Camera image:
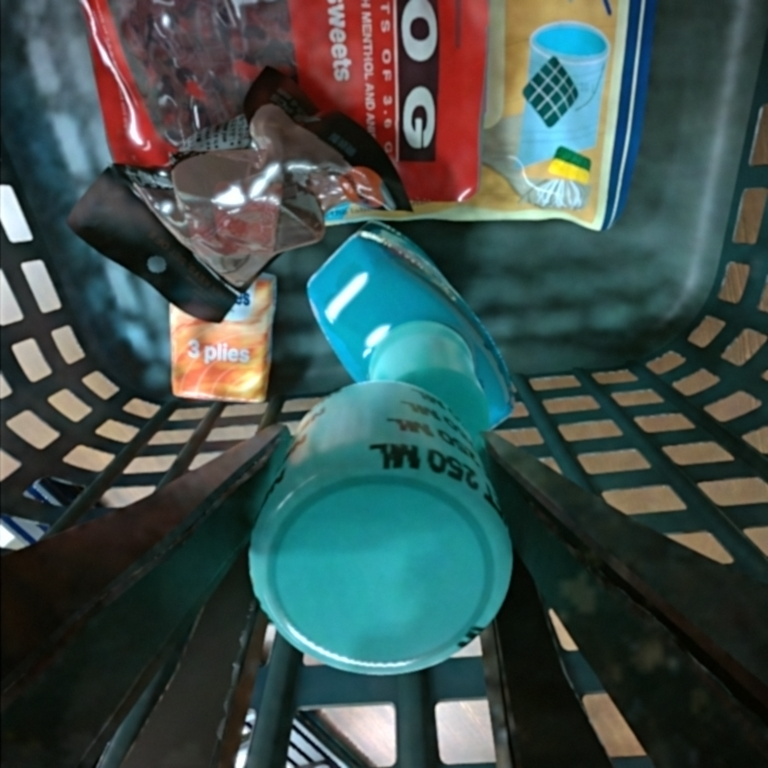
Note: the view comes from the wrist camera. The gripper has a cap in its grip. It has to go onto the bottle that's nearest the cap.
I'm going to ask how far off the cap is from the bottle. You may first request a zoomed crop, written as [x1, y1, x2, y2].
[130, 270, 530, 670]
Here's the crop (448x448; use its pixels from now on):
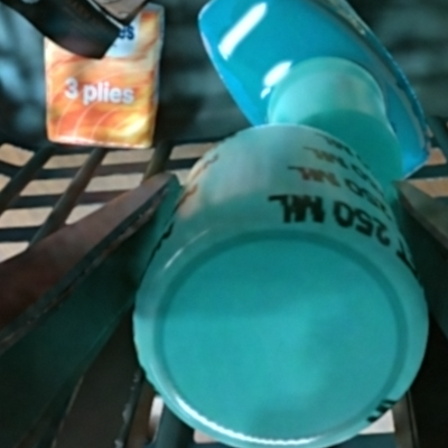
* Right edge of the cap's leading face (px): (384, 211)
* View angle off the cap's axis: 26.3°
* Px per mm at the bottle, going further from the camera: 4.8
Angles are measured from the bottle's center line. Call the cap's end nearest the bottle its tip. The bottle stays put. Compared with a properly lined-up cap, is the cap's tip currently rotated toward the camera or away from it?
The tip is rotated 9.0° away from the camera.
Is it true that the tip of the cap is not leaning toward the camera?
Yes
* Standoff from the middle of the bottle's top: 10.8 mm
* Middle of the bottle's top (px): (338, 173)
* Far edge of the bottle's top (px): (341, 228)
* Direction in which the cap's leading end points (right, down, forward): [0.00, -0.25, 0.97]
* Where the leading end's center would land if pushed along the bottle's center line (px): (282, 186)
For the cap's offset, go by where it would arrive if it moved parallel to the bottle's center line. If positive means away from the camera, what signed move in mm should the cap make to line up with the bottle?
-1.6 mm
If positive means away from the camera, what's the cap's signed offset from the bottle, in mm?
+1.6 mm
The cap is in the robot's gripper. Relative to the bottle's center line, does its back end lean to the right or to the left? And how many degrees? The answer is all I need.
1.3° right
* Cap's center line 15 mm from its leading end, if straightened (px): (280, 287)
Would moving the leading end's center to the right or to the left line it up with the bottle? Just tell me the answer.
Right
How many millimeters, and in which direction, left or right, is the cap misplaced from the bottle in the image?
10.2 mm, left
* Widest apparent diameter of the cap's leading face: 204 px
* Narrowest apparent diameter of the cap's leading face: 186 px
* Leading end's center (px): (282, 220)
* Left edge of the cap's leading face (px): (181, 229)
